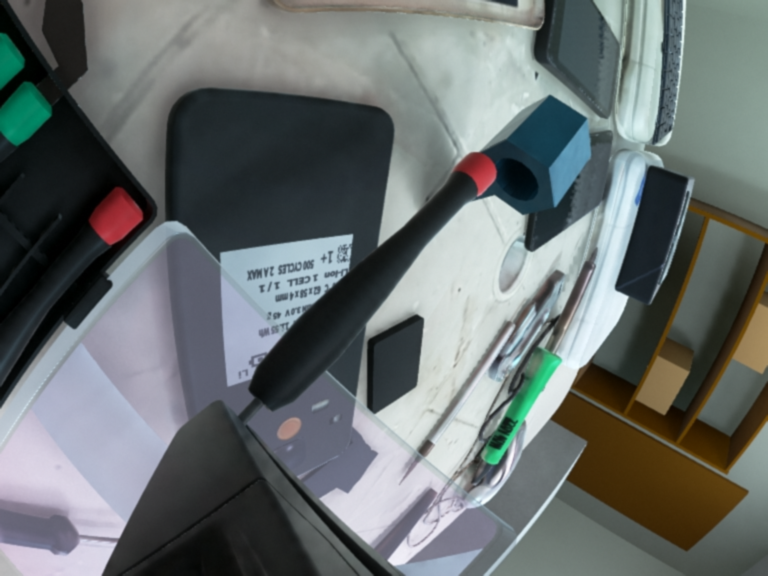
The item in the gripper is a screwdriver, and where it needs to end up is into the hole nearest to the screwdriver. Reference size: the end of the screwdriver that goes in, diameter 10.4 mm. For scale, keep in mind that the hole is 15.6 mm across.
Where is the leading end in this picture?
(480, 167)

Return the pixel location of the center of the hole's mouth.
(515, 180)

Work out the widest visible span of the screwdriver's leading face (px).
38 px

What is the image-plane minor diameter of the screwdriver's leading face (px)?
28 px

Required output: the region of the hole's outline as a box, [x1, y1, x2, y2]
[493, 158, 538, 200]

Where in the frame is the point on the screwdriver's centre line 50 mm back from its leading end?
(370, 283)

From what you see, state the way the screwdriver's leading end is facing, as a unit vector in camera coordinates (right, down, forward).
[0.59, -0.65, 0.47]

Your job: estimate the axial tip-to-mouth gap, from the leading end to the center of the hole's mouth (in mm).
9.4 mm

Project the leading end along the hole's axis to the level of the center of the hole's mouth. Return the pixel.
(497, 149)

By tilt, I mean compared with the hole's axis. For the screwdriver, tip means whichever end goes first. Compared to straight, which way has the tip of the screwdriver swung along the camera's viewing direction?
Away from the camera

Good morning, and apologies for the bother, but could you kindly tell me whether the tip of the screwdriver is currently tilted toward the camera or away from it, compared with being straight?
Away

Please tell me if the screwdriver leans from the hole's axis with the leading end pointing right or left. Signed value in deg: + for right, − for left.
-0.7

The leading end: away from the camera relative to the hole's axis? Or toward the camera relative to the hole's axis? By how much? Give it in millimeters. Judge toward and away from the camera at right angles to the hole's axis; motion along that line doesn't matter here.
toward, 4.7 mm

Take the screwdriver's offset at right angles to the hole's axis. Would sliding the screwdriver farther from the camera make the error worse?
No
